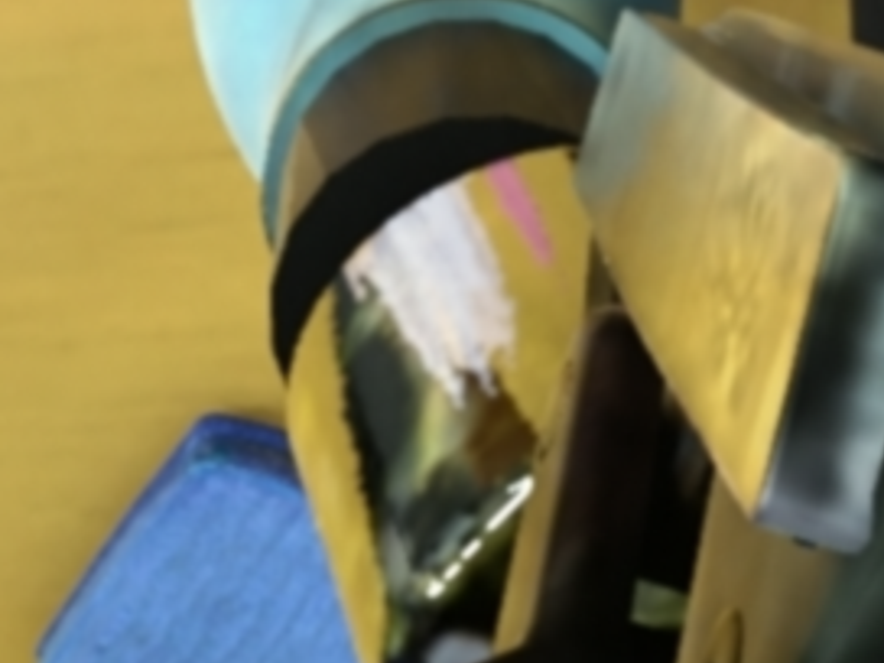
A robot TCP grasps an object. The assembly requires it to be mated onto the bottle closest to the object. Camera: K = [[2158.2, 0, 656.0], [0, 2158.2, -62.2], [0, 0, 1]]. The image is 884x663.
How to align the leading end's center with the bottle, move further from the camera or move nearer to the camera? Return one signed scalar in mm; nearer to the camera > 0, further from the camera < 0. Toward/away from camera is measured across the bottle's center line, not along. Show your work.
Leading end at [540, 359], bottle at [478, 312]
Gap along the axis ≈ 12.4 mm
Pushed straight on, it lands at [529, 295]
Its miss has a component of 7.6 px nearer to the camera
Scale that way ≈ 11.48 px/mm
Offset = 7.6 / 11.48 = 0.7 mm
So: -0.7
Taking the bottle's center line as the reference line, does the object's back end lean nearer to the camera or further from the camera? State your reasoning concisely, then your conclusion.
Leading end at [540, 359]
20 mm back along its center line: [629, 544]
If it were straight, that would be at [563, 484]
The difference has a component of 79.9 px further from the camera
At about 13.45 px/mm, that's 79.9 / 13.45 = 5.9 mm
Its back end leans asin(5.9 / 20) = 17° that way, so its leading end points nearer to the camera
So: Further
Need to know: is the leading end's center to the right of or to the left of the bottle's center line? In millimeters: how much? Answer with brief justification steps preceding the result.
Leading end at [540, 359], bottle at [478, 312]
Gap along the axis ≈ 12.4 mm
Pushed straight on, it lands at [529, 295]
Its miss has a component of 52.9 px to the right
Scale that way ≈ 12.38 px/mm
Offset = 52.9 / 12.38 = 4.3 mm
So: Right, 4.3 mm
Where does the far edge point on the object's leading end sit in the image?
[551, 544]
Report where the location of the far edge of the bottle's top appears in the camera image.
[506, 500]
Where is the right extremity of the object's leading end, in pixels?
[777, 286]
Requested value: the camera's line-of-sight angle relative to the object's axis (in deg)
44°
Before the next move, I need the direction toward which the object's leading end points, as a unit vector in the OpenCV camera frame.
[-0.35, -0.47, 0.81]
